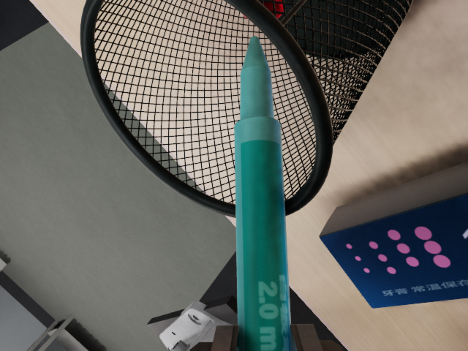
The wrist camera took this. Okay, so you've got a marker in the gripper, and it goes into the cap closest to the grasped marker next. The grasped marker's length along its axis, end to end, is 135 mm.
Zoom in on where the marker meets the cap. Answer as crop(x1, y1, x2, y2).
crop(200, 0, 350, 150)
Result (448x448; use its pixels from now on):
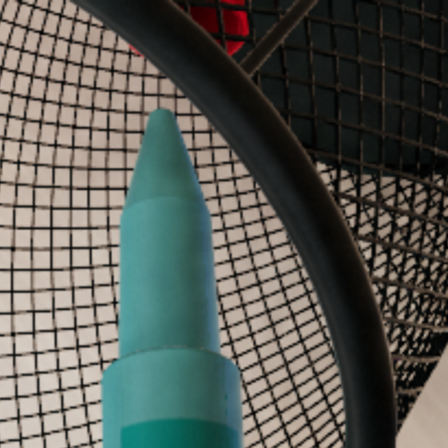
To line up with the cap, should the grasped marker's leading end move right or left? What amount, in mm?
Right, 2.4 mm
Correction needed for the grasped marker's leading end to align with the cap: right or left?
Right
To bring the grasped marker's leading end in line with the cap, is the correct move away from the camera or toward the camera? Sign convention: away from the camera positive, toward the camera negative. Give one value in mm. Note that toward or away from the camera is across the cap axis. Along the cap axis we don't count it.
0.0
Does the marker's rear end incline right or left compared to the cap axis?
Right
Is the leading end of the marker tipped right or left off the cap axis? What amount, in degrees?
Left, 3.9°
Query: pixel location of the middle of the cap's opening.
(184, 29)
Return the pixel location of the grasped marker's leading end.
(161, 113)
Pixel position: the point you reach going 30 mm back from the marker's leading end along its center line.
(169, 334)
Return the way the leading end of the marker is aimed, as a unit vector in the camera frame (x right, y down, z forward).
[-0.02, -0.95, 0.32]
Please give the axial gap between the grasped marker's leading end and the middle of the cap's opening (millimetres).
12.4 mm
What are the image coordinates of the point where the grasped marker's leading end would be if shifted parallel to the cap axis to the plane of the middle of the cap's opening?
(165, 28)
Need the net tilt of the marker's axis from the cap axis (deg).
4.0°
